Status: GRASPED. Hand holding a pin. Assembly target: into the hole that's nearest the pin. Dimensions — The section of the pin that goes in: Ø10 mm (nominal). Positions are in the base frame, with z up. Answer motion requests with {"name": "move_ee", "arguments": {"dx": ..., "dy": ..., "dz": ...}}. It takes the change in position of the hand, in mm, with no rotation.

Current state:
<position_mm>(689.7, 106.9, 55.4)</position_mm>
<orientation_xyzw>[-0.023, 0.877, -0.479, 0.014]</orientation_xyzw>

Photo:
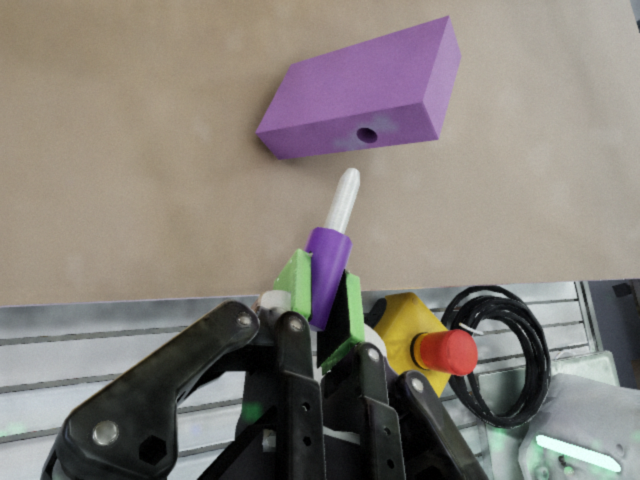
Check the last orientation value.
[-0.023, 0.877, -0.479, 0.014]
